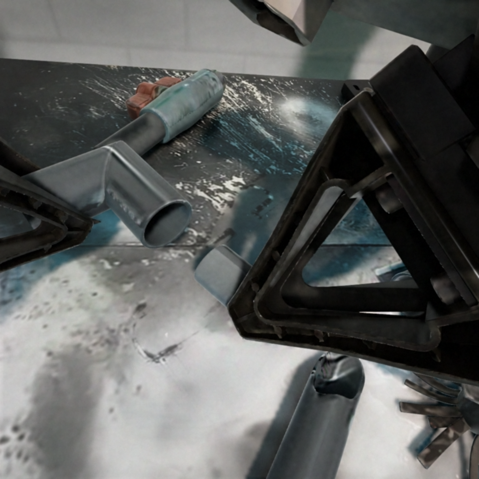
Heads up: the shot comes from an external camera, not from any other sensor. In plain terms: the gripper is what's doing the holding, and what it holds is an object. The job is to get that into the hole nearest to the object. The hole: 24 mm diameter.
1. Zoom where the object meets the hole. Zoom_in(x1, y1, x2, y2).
zoom_in(120, 170, 280, 330)
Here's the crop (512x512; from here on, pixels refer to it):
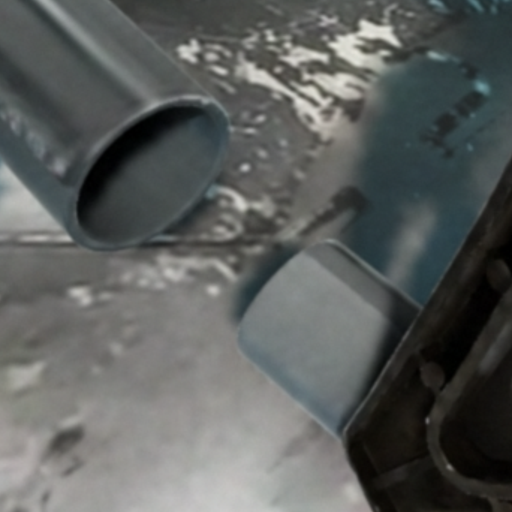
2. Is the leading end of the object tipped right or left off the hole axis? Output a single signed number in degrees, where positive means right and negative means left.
-5
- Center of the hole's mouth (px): [153, 177]
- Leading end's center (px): [288, 295]
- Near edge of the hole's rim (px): [116, 140]
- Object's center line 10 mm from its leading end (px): [344, 342]
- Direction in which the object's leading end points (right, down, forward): [-0.75, -0.56, 0.35]
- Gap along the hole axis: 27.4 mm
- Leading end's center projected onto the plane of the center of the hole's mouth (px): [161, 166]
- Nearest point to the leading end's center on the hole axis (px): [279, 307]
